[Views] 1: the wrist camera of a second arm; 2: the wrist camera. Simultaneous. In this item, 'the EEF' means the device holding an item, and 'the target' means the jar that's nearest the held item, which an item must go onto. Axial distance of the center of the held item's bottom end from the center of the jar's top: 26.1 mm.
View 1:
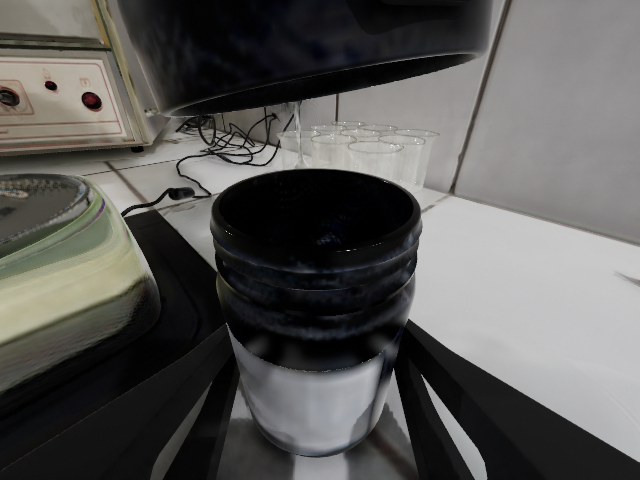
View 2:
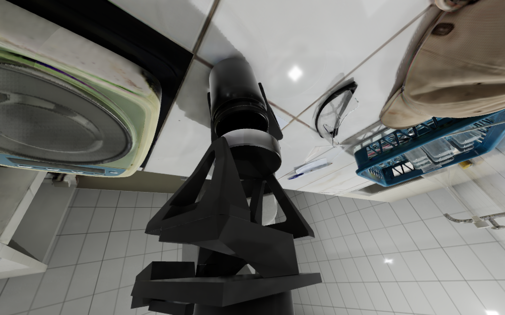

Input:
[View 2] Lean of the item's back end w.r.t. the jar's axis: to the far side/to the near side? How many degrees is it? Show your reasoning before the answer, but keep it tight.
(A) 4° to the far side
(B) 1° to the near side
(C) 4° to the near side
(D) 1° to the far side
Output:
If it were straight, the item would be seen about 57° from end-on
It's seen about 53° from end-on
Its back end leans 57 - 53 = 4° to the near side, so its leading end points to the far side
So: C

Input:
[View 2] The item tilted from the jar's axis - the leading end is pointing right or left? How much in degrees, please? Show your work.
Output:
Leading end at [247, 151]
10 mm back along its center line: [247, 159]
If it were straight, that would be at [249, 159]
The difference has a component of 1.8 px left
At about 1.02 px/mm, that's 1.8 / 1.02 = 1.8 mm
Its back end leans asin(1.8 / 10) = 10° that way, so its leading end points right
So: 10° right

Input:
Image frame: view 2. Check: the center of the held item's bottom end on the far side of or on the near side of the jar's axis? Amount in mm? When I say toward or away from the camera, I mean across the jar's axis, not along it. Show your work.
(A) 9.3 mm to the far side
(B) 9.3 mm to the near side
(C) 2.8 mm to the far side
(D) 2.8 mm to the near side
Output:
View 2: leading end at [247, 151], jar at [242, 130]
View 1: leading end at [317, 91], jar at [316, 195]
Let g be the gap along the axis, d the offset away from view 2's camera, and s the offset to the right in view 2
s ≈ 0.4 mm
In view 2 it looks 21.4 mm out along the axis: 0.75 g + 0.66 d = 21.4
In view 1 it looks 23.2 mm out along the axis: 0.93 g - 0.37 d - 0.02 s = 23.2
Solving: g = 26.1 mm, d = 2.8 mm
So: C
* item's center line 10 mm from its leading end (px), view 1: [309, 37]
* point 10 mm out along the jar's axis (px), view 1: [316, 160]
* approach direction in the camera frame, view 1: [-0.01, 0.85, 0.53]
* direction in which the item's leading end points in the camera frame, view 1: [0.16, 0.88, 0.45]
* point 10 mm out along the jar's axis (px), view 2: [244, 137]
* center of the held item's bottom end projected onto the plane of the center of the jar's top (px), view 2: [243, 132]
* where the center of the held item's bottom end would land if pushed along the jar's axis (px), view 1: [317, 199]
